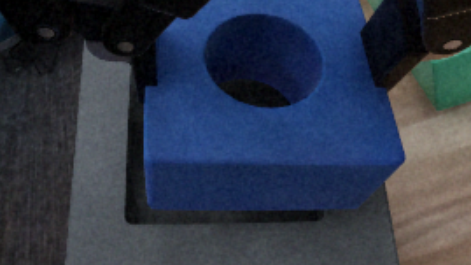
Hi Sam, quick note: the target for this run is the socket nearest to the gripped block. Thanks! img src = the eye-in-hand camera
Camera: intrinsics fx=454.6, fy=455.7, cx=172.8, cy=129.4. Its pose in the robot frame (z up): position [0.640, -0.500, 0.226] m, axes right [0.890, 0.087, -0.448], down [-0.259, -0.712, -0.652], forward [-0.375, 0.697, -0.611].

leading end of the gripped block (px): (245, 119)
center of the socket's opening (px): (219, 130)
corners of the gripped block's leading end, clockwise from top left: (151, 45), (324, 45), (362, 211), (146, 211)
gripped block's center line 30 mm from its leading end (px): (258, 72)
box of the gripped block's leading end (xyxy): [146, 45, 362, 211]
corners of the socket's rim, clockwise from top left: (130, 53), (303, 46), (325, 222), (123, 225)
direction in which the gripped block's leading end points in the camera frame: [-0.01, 0.51, 0.86]
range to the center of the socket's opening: 19.1 cm
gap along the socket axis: 10.1 mm
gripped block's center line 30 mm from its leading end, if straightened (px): (252, 83)
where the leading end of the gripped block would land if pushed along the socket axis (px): (243, 129)
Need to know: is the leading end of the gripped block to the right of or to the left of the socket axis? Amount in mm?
right, 9.9 mm
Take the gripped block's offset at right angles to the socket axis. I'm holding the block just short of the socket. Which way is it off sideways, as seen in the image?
Right.
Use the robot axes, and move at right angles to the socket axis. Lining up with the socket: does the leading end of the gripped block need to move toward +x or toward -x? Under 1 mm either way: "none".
-x
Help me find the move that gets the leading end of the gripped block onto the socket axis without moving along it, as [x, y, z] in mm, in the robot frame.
[-9.3, -0.8, 3.8]
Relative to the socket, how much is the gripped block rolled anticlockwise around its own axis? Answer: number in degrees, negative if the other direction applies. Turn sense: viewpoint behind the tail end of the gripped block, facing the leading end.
0
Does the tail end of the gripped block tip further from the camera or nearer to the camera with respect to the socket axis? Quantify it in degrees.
further, 9 degrees
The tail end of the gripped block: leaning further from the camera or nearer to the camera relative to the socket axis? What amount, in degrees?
further, 9 degrees
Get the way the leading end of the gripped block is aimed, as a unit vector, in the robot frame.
[-0.46, 0.24, -0.85]
